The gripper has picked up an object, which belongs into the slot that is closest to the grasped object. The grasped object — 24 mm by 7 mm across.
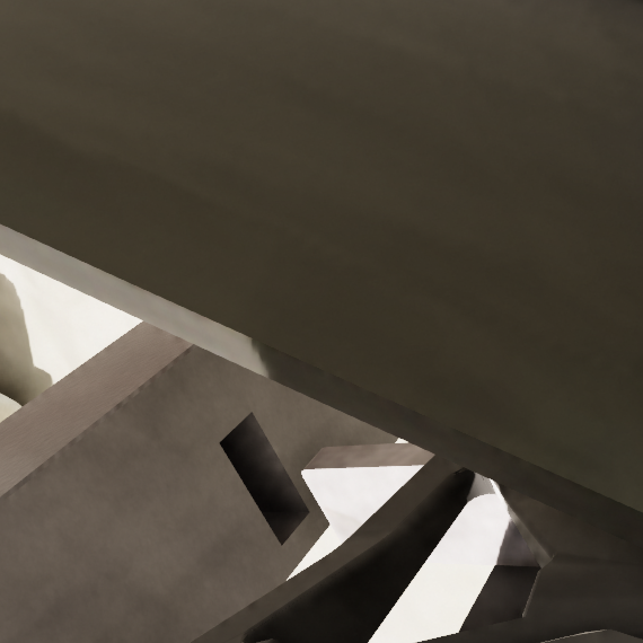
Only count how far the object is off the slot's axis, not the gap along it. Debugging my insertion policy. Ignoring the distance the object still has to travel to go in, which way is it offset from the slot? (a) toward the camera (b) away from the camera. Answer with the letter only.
b
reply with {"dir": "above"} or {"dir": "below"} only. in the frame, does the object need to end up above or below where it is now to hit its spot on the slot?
{"dir": "above"}
